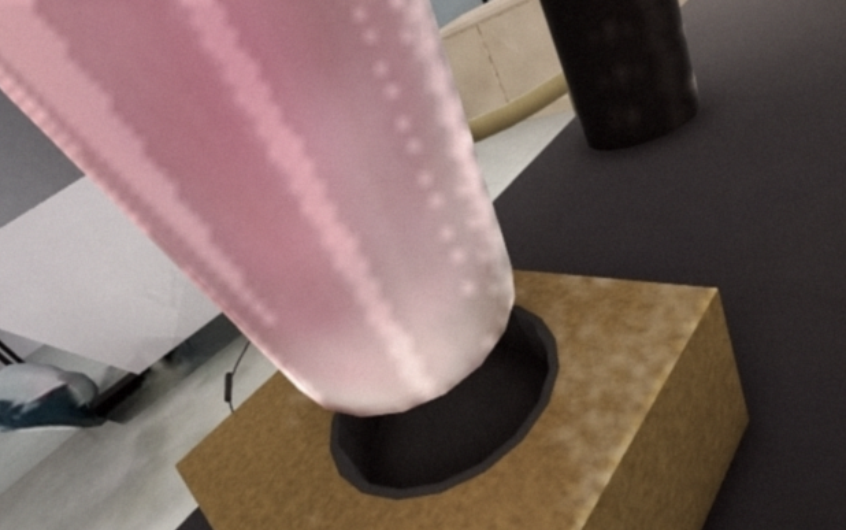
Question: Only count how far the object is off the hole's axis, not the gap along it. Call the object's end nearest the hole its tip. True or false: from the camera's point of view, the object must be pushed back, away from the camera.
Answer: False

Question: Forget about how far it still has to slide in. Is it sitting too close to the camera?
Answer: No

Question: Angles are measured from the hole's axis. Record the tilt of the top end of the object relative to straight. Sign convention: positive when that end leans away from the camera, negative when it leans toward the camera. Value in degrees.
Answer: -17.1°

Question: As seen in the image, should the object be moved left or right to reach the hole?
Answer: Left

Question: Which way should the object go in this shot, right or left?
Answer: It should go left.

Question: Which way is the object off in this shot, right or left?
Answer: It's off to the right.
